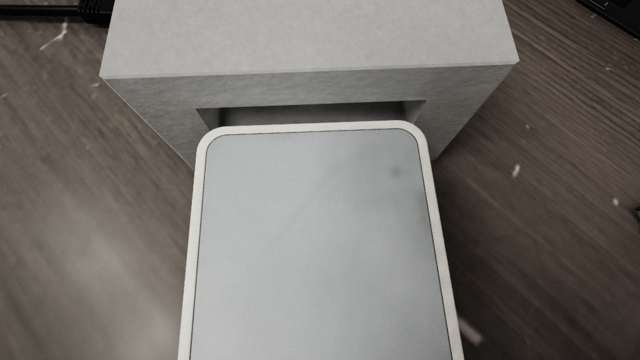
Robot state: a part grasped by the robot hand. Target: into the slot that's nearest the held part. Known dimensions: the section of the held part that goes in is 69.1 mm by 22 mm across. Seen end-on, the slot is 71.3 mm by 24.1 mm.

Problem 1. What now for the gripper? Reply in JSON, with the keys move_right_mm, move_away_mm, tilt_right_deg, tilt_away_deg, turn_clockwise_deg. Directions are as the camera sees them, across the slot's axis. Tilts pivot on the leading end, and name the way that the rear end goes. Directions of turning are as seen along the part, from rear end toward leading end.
{"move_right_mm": 0.3, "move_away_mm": -0.3, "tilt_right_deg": 0, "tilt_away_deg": 1, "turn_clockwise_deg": 0}
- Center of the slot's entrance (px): [312, 123]
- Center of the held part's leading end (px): [312, 138]
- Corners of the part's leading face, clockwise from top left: [210, 126], [412, 118], [396, 148], [228, 154]
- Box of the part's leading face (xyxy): [210, 118, 412, 154]
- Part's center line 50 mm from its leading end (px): [318, 295]
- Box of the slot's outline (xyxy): [195, 99, 427, 143]
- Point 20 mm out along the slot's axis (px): [314, 178]
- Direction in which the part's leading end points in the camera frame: [-0.04, -0.94, 0.34]
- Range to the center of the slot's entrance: 11.4 cm
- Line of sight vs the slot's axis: 61°
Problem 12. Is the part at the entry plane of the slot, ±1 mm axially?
No
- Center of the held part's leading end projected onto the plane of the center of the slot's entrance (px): [311, 124]
